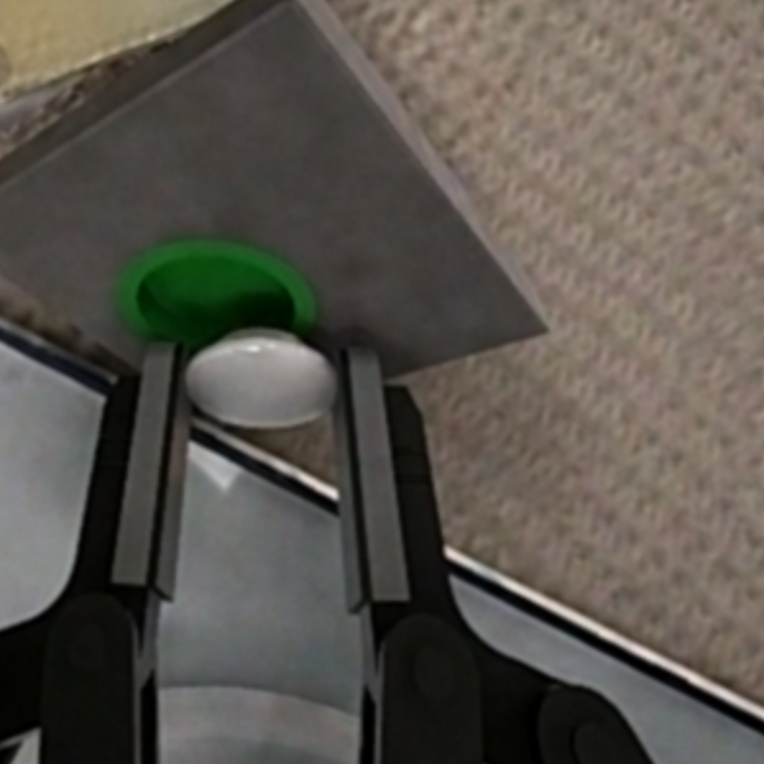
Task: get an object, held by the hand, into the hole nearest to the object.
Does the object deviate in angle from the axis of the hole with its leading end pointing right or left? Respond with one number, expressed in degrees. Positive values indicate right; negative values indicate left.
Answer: -2

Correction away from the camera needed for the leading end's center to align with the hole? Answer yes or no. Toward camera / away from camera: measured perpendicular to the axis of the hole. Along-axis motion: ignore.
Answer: No

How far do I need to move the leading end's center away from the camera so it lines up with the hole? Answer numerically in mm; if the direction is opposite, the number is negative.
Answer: -10.5

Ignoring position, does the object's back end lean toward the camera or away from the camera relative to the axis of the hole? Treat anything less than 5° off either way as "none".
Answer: none

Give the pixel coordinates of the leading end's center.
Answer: (261, 356)

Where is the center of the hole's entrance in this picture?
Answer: (215, 307)

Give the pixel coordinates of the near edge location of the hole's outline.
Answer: (217, 255)

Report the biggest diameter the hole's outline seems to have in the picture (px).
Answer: 160 px

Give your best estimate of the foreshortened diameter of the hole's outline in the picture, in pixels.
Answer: 95 px

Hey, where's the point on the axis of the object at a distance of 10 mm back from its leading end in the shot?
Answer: (260, 405)

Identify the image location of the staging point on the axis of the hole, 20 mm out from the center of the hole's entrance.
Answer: (203, 408)

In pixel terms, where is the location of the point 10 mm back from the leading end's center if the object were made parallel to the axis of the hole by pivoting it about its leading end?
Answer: (259, 405)
